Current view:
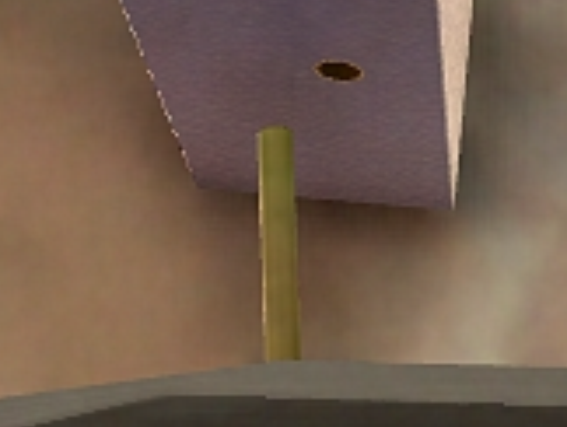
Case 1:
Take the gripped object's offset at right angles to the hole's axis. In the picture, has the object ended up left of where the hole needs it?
Yes

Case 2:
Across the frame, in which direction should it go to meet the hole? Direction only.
right

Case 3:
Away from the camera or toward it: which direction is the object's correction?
Toward the camera.

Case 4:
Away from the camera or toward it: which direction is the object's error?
Away from the camera.

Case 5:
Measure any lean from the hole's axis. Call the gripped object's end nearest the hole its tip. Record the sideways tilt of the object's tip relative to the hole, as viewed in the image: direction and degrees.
Left, 9°

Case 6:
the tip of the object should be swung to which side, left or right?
right
